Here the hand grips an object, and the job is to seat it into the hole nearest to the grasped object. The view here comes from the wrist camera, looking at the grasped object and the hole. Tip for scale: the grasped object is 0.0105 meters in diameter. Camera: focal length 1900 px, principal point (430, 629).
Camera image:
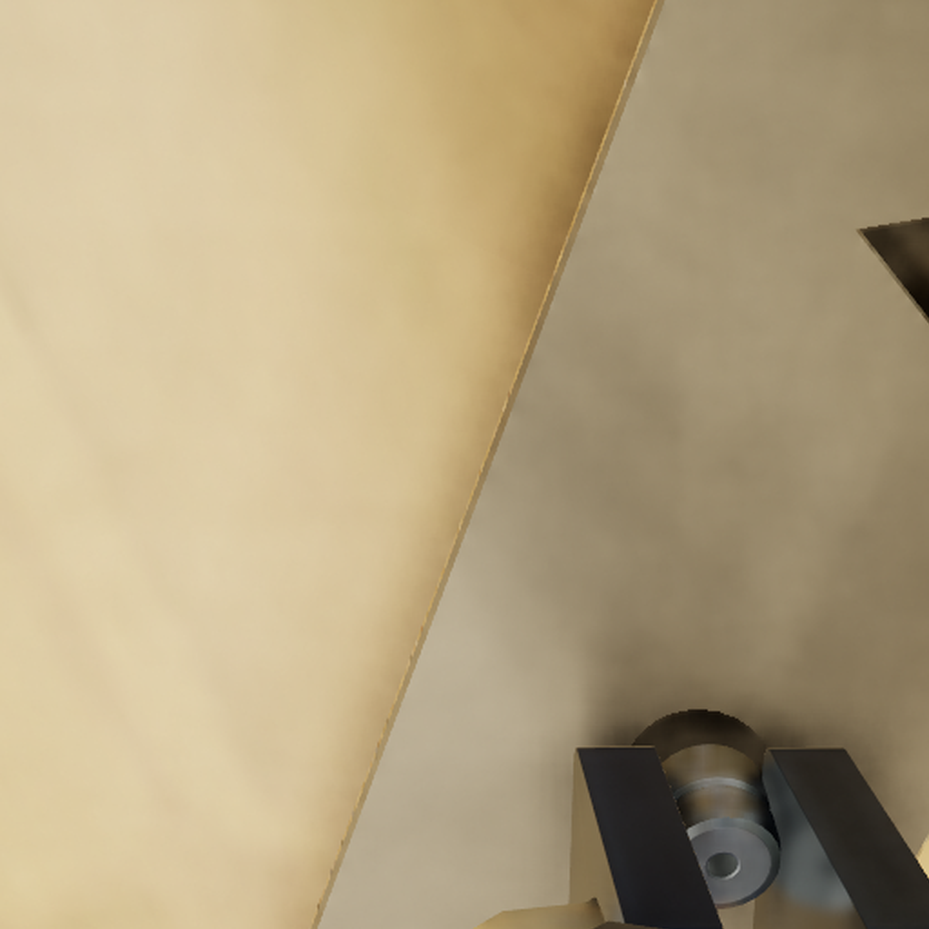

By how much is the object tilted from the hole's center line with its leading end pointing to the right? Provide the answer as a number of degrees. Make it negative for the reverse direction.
-8
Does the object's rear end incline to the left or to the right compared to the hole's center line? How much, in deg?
right, 8°
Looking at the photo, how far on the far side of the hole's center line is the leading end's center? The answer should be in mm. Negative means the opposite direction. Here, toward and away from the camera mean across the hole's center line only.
-0.3
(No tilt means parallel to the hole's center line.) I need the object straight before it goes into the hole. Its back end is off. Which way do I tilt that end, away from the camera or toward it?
Toward the camera.
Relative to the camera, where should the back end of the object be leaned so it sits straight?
Toward the camera
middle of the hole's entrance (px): (698, 778)
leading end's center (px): (704, 790)
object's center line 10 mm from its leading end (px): (721, 859)
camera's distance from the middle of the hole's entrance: 17.7 cm
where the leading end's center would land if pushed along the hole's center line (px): (704, 776)
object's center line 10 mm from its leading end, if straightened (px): (705, 842)
